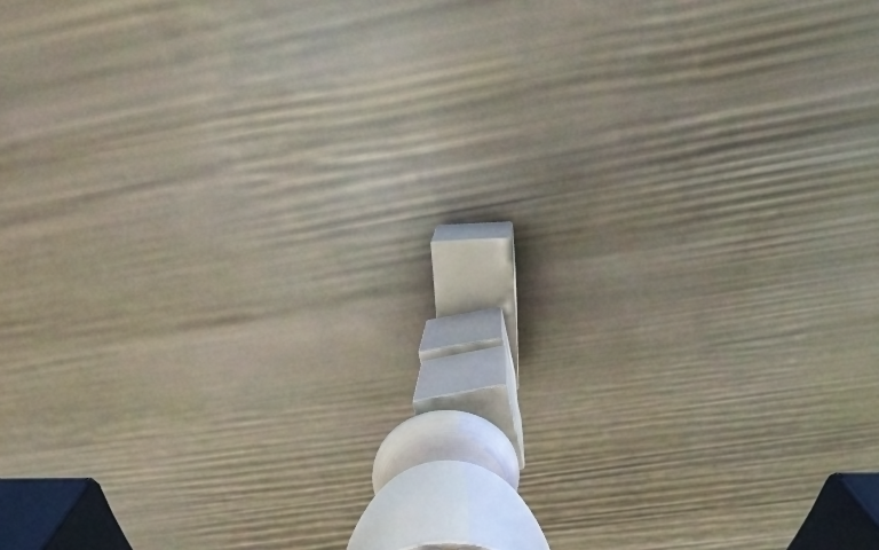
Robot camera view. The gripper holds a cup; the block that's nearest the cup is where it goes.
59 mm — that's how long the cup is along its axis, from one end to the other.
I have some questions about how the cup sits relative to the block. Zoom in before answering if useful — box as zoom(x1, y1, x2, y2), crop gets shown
zoom(290, 260, 580, 550)
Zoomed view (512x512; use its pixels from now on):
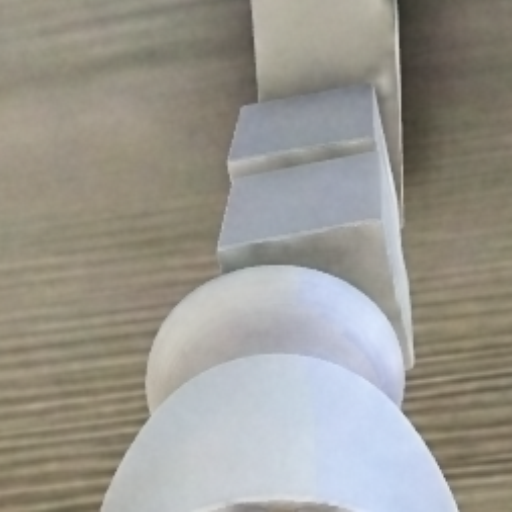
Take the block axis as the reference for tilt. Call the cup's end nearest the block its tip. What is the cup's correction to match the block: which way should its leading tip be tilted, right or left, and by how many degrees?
Right, 3.8 degrees
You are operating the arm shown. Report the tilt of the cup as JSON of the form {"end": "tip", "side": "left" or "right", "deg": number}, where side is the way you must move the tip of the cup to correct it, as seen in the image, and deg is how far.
{"end": "tip", "side": "right", "deg": 3.8}
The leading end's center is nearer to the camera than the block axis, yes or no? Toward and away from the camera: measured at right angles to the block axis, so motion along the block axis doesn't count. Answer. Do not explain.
No
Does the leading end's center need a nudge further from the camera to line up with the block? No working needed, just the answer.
No
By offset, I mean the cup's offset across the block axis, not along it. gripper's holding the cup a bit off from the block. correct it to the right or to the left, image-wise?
to the right
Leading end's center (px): (275, 377)
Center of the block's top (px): (315, 313)
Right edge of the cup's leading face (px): (404, 382)
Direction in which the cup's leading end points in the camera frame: [0.00, -0.31, 0.95]
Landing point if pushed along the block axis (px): (280, 323)
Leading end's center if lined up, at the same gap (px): (313, 366)
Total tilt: 3.8°
